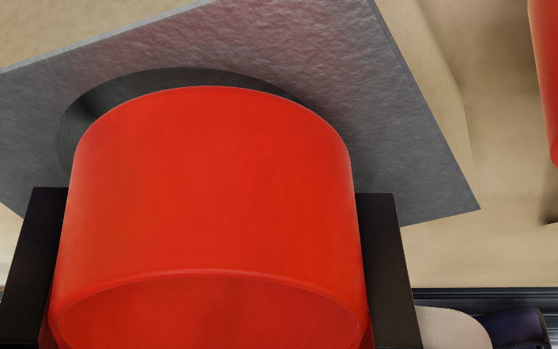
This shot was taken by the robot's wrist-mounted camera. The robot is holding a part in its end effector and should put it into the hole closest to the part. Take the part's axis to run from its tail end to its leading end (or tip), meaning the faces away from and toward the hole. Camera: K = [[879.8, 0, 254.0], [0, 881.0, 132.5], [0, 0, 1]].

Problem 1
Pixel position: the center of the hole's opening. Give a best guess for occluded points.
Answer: [193, 155]
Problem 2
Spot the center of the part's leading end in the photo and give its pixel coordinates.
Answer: [213, 158]
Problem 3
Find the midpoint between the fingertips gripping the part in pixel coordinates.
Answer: [215, 216]
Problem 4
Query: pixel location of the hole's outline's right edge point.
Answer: [329, 161]
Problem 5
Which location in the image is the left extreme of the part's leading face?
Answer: [79, 154]
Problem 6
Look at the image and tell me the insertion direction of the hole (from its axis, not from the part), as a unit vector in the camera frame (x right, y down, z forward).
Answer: [0.00, -0.81, 0.59]
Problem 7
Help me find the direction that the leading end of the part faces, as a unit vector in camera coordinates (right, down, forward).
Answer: [-0.01, -0.83, 0.55]
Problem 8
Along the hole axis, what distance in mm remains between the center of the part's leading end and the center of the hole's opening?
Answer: 3.6 mm
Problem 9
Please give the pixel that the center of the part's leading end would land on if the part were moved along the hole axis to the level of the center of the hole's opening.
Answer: [213, 143]
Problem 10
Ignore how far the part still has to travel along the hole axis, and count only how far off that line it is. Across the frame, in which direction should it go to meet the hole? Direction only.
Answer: left
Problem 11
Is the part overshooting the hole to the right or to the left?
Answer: right
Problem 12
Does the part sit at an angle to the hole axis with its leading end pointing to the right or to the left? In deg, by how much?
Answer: Left, 1 degree
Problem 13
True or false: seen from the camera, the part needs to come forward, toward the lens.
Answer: False
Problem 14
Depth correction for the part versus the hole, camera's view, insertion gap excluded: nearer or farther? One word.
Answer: farther
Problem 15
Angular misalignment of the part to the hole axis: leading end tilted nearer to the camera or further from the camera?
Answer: Nearer
